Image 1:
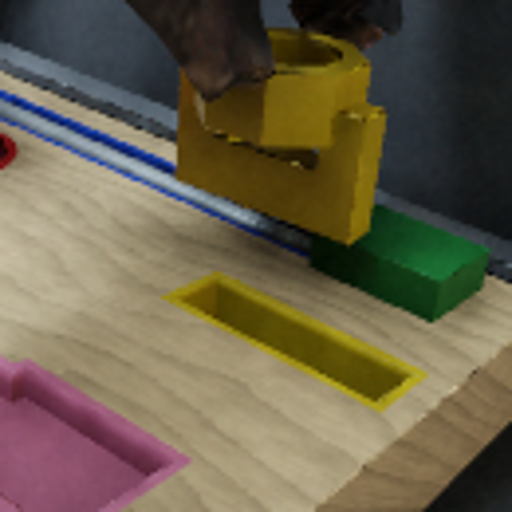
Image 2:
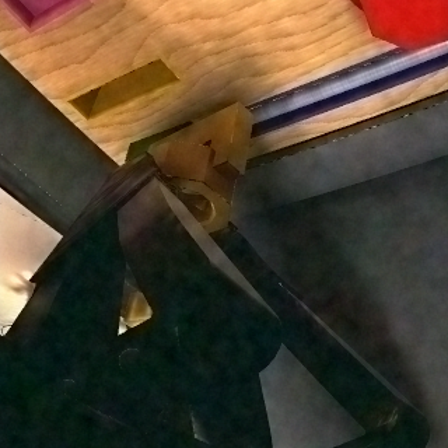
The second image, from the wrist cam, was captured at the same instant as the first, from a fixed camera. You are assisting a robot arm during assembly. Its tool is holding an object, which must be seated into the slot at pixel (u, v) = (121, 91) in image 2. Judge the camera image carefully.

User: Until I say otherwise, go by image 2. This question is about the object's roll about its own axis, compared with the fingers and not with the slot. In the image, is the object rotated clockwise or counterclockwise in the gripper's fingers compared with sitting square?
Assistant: counterclockwise
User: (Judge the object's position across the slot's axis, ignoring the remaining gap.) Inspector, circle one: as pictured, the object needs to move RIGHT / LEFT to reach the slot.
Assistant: Left
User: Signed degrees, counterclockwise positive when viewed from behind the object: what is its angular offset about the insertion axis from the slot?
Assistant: +6
